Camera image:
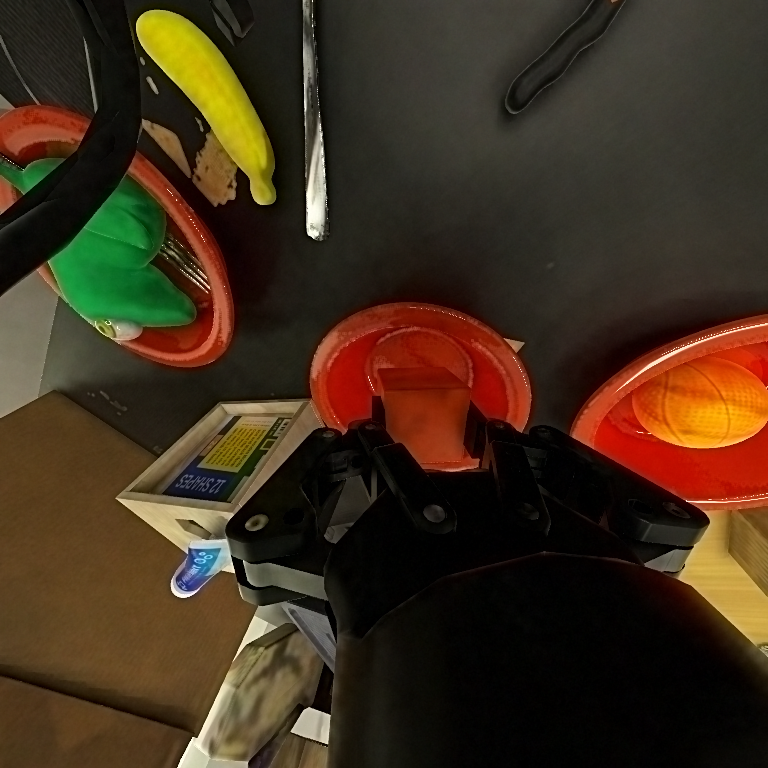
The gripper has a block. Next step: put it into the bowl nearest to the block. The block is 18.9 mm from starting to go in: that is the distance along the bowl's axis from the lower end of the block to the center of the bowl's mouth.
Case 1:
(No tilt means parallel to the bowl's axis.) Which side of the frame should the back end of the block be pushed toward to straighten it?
Left

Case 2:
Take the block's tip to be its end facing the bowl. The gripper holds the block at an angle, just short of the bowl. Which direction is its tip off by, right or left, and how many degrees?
Left, 13 degrees

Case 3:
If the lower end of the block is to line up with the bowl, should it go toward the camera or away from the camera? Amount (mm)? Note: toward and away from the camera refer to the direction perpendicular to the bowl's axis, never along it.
away, 28.0 mm

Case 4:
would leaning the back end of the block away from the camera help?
yes

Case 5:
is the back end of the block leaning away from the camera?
no

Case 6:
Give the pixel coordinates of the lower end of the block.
[410, 398]

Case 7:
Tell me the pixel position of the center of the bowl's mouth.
[409, 409]

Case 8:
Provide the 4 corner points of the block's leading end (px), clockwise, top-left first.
[377, 367], [445, 365], [440, 427], [378, 429]

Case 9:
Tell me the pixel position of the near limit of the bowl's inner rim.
[428, 327]

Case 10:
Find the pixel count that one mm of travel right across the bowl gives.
1.2

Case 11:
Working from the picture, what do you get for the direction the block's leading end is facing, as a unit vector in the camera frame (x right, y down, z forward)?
[-0.05, -0.37, 0.93]

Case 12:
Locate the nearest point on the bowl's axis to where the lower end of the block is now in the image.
[405, 425]

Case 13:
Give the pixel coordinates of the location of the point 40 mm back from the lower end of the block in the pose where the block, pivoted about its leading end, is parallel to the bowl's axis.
[400, 441]

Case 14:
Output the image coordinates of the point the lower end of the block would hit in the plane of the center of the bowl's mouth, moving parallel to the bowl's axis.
[414, 382]
